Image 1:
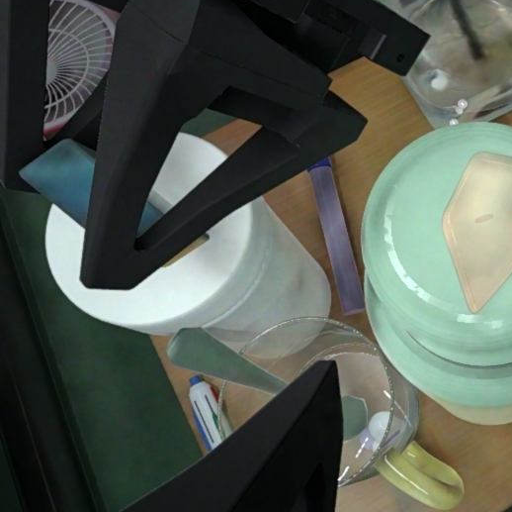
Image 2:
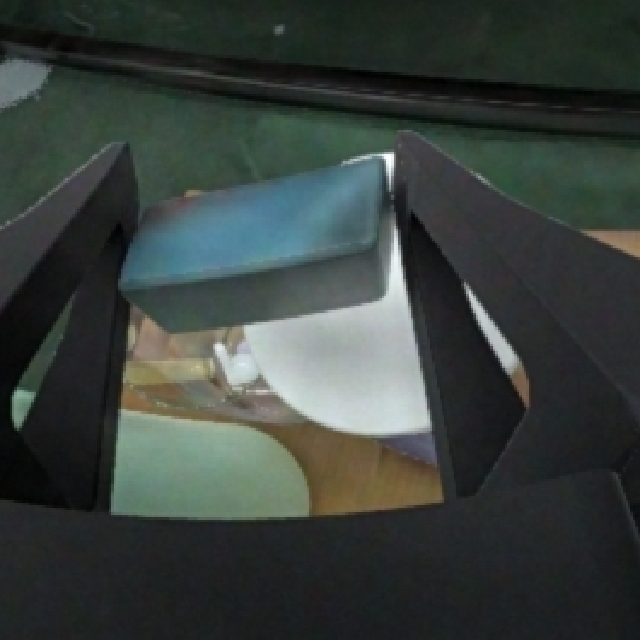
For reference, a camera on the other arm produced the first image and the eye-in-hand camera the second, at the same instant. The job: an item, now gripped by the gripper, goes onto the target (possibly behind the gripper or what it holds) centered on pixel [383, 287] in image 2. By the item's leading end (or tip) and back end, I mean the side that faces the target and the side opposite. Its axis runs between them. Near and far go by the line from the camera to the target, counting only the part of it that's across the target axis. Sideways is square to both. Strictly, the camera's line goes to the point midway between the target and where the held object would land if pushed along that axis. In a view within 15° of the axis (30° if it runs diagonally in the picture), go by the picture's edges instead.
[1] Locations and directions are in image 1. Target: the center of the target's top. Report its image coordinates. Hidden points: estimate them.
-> (148, 223)

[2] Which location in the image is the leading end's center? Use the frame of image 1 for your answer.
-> (143, 217)

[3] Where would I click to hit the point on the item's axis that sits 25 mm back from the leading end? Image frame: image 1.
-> (90, 195)

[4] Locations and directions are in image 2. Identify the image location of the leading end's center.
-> (282, 281)

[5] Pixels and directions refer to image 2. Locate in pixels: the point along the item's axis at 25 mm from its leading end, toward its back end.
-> (251, 226)

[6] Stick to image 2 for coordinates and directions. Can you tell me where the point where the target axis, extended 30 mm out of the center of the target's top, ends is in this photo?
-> (356, 256)

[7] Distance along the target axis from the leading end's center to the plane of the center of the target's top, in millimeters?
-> 33 mm

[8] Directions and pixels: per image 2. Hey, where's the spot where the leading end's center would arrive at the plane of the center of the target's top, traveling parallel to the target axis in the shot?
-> (325, 311)

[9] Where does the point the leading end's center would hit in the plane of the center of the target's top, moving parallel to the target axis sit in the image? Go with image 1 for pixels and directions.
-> (183, 242)

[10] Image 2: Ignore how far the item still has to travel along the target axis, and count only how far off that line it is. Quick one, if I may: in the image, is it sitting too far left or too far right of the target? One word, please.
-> left

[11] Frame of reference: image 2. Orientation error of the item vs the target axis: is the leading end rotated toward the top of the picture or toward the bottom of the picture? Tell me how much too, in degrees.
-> Down, 7°

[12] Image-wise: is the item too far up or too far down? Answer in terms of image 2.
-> Too far down

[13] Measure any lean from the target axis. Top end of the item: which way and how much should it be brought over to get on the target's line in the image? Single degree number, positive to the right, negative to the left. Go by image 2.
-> -6°

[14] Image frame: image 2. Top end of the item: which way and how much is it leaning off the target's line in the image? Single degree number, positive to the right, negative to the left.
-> 6°

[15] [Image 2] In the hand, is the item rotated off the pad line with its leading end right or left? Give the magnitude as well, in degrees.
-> Right, 11°

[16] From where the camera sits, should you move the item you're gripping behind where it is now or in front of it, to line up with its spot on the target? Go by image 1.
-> Behind

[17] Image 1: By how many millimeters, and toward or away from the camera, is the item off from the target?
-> 14 mm toward the camera.
